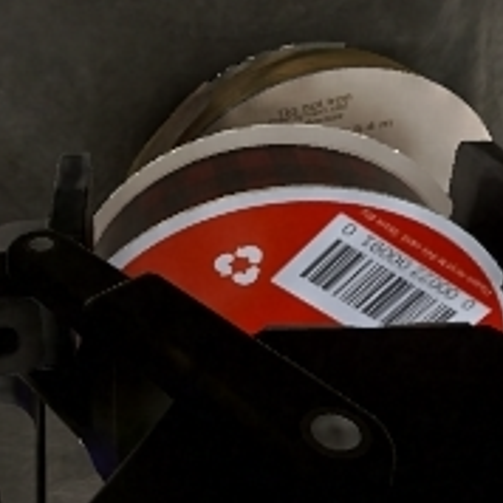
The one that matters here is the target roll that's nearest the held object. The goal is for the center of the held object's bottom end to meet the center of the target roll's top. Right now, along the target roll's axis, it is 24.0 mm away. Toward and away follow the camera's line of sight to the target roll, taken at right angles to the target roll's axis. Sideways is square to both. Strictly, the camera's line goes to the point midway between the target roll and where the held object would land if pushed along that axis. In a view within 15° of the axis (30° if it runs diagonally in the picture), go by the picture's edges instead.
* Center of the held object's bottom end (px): [263, 301]
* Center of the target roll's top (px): [271, 242]
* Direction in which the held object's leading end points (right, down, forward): [0.02, -0.47, 0.88]
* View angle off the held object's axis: 42°
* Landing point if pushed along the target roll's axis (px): [240, 241]
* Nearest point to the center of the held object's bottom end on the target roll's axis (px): [298, 301]
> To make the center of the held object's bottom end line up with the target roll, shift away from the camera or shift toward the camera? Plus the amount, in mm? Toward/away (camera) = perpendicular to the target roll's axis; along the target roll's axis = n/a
Away, 4.3 mm
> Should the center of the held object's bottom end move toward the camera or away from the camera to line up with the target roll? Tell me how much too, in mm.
Away, 4.3 mm
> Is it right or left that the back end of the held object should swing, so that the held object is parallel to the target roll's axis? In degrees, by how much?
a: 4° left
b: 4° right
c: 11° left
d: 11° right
b
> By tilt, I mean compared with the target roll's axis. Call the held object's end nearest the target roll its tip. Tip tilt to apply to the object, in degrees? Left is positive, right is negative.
+4°
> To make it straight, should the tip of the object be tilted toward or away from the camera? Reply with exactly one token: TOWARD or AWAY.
TOWARD
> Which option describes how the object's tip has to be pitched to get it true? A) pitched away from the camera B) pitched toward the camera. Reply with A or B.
B
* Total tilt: 6°
